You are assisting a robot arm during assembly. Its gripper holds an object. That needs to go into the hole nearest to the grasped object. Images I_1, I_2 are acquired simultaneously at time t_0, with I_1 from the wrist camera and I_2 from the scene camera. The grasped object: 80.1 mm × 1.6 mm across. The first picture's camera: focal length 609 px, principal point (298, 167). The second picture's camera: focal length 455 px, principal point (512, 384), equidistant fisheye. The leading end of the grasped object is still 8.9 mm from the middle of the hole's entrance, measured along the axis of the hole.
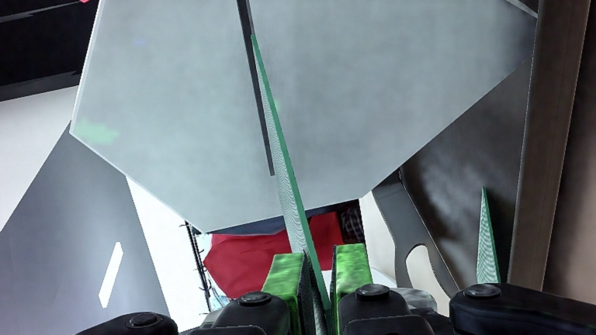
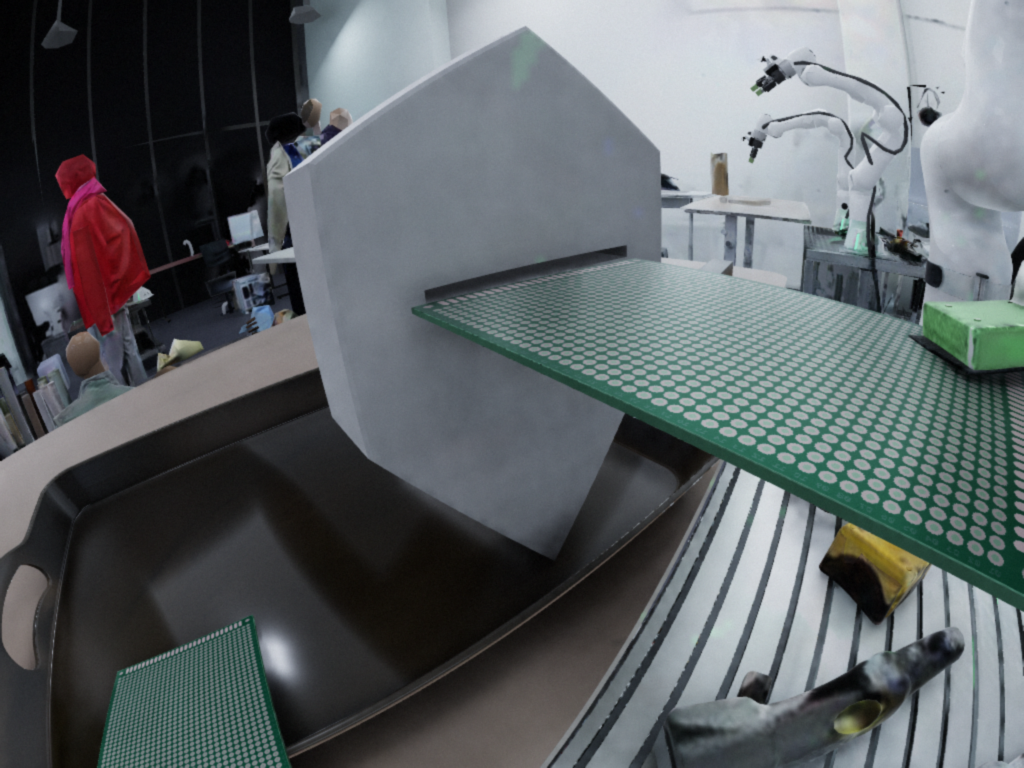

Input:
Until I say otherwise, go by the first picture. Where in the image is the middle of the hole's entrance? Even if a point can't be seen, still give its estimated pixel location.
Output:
(260, 94)
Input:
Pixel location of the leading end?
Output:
(268, 124)
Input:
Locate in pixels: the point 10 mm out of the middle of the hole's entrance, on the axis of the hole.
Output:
(263, 106)
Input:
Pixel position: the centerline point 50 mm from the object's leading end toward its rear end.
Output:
(290, 210)
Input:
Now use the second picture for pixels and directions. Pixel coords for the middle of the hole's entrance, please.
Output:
(544, 268)
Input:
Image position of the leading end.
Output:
(542, 279)
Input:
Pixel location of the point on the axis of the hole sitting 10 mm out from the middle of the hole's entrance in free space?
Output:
(567, 272)
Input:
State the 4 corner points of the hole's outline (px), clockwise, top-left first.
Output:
(424, 290), (626, 245), (626, 256), (426, 307)
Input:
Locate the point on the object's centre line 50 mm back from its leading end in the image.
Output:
(694, 315)
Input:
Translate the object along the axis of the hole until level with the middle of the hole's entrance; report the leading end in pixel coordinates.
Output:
(522, 275)
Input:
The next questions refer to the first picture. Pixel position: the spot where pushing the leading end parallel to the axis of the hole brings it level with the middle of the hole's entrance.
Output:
(264, 112)
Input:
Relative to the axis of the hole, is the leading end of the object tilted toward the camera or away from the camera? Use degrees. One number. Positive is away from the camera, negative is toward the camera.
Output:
-4
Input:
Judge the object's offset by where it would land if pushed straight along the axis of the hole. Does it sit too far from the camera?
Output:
Yes.
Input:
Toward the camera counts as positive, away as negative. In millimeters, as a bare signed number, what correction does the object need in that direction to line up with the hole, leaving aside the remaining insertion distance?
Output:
8.9
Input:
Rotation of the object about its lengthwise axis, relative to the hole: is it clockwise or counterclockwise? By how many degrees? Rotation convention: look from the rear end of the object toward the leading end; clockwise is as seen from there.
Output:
0°
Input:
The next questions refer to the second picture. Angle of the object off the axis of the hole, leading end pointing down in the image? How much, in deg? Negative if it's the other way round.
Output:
-1
